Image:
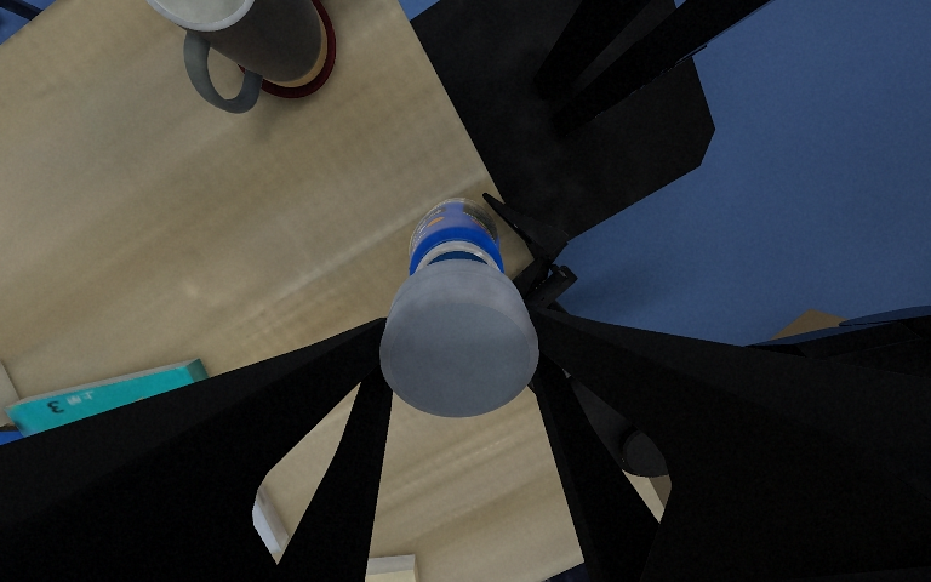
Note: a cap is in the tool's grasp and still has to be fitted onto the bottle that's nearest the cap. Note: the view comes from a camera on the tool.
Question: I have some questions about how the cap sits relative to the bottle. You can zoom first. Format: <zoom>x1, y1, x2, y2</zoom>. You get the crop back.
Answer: <zoom>350, 210, 590, 450</zoom>
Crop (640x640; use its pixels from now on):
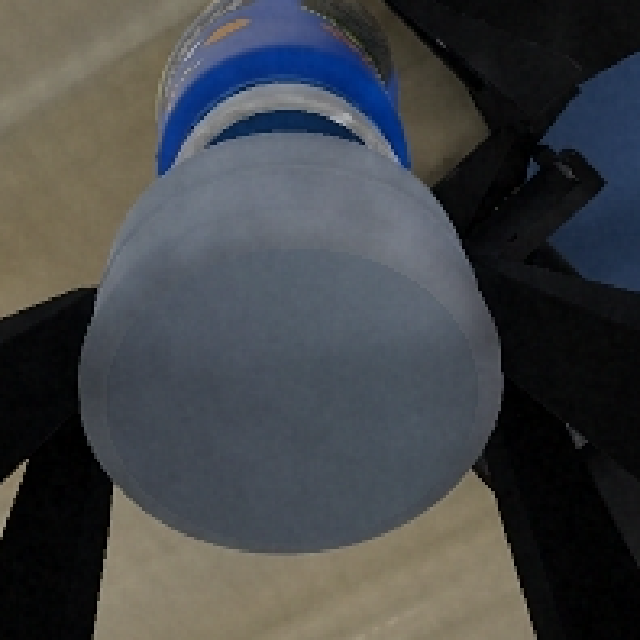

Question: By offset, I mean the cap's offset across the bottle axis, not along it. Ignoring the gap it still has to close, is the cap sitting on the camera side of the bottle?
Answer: No

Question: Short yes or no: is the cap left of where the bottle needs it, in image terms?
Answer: Yes

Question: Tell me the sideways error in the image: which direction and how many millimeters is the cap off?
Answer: Left, 0.7 mm

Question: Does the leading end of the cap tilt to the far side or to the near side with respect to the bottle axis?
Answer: Near side

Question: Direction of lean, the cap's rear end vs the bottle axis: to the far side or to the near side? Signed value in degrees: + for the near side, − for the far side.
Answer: -12

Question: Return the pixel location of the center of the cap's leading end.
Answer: [287, 296]

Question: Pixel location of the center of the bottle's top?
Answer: [287, 215]

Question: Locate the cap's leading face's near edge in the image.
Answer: [275, 129]

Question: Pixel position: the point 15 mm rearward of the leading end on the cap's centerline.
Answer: [291, 377]

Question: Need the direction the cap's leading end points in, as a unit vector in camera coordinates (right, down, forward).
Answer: [-0.05, -0.45, 0.89]

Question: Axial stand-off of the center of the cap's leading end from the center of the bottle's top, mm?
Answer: Can't tell exactly when looking along the axis: about 17 to 30 mm. A side view would settle it.

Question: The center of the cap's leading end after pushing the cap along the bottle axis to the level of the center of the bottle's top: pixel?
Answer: [283, 237]

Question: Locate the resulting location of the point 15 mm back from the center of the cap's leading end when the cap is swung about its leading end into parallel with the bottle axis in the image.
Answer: [290, 349]

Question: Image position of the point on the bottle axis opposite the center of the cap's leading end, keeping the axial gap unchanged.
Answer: [291, 269]

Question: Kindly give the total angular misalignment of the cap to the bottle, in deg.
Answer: 12
